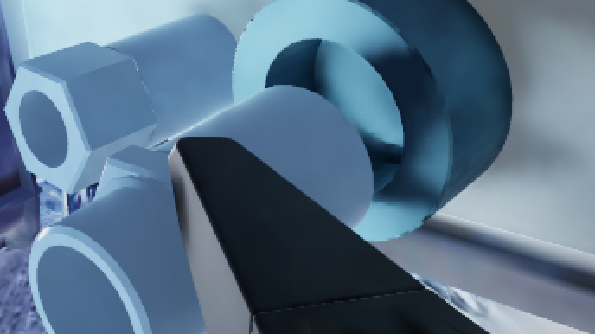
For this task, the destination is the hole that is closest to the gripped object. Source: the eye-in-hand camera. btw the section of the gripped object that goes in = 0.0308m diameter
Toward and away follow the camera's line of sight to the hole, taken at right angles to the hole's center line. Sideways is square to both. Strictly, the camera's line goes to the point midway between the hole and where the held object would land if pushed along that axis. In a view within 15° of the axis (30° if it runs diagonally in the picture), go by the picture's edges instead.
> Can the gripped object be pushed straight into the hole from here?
No. Swing the gripped object's rear end 2° up in the image and 4° farther from the camera, pivoting on its leading end. Shift the gripped object 4.3 mm up in the image. Then slide it straight in.
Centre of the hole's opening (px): (328, 119)
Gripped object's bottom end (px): (302, 160)
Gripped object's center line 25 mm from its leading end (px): (220, 217)
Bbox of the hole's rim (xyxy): [264, 39, 403, 197]
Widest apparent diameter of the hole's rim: 172 px
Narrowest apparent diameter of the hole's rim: 124 px
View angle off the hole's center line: 43°
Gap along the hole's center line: 12.0 mm
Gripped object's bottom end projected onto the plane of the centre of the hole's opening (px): (339, 138)
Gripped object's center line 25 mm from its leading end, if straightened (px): (212, 215)
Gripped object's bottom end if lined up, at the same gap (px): (291, 140)
